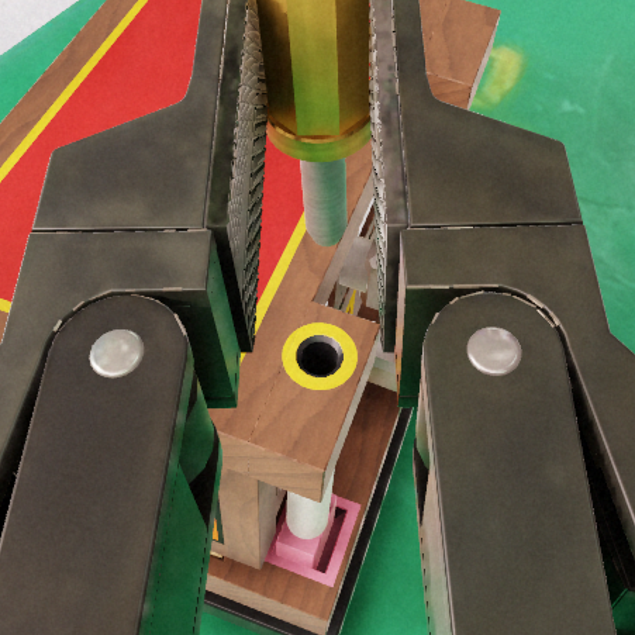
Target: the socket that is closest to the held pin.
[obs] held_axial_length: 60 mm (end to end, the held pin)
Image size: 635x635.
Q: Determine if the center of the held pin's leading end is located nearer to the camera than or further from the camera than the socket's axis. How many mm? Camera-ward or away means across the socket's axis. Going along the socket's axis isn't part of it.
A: Further, 1.6 mm

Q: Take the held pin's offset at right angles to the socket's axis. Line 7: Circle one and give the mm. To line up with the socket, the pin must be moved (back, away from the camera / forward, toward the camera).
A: Forward, toward the camera, 1.6 mm

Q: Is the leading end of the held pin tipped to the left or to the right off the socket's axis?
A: Right

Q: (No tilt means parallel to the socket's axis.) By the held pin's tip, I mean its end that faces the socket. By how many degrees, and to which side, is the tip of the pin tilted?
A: 4.7° to the right
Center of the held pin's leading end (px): (327, 236)
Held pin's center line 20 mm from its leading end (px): (321, 143)
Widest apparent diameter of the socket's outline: 42 px
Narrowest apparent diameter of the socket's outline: 37 px
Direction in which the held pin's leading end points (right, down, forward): [0.01, 0.65, 0.76]
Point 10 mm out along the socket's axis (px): (322, 325)
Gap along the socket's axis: 32.6 mm
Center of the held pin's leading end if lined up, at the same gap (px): (329, 245)
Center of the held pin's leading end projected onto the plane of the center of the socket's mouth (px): (317, 347)
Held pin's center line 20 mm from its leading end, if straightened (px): (334, 144)
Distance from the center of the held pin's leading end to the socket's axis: 1.6 mm
